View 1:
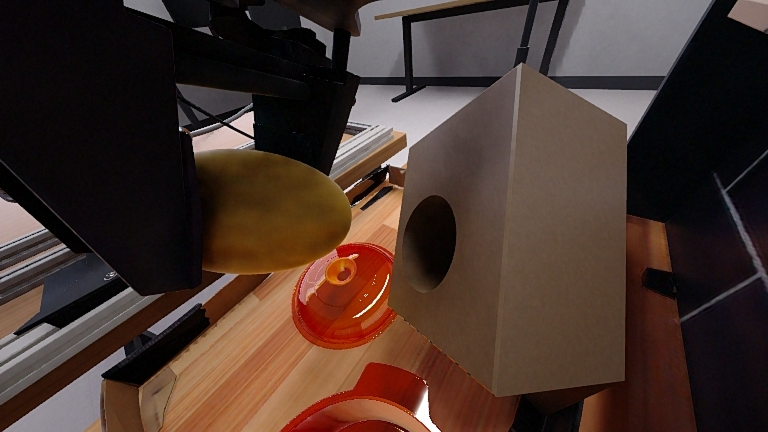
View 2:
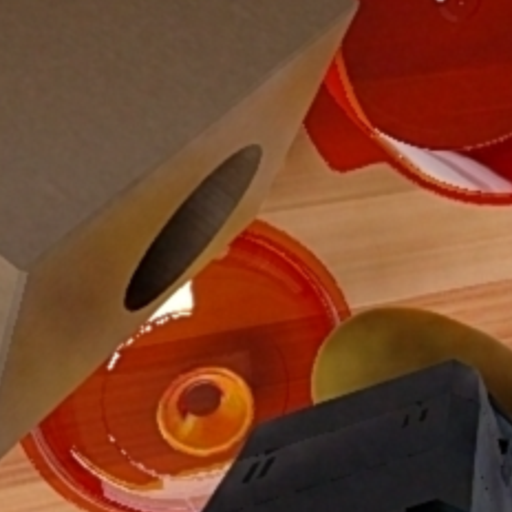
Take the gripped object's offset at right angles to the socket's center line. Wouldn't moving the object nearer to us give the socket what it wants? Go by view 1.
No
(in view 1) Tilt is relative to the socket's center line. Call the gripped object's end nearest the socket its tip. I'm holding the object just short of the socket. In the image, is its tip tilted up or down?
Up
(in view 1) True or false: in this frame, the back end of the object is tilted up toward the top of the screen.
False
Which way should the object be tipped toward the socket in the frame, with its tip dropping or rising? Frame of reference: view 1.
dropping
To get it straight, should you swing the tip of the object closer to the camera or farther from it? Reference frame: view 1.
farther
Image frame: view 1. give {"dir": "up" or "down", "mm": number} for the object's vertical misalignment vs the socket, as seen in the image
{"dir": "up", "mm": 3}
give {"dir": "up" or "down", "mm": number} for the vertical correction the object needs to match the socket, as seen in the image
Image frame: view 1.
{"dir": "down", "mm": 3}
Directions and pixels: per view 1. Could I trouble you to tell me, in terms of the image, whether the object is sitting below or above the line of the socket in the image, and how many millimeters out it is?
Above, 3 mm
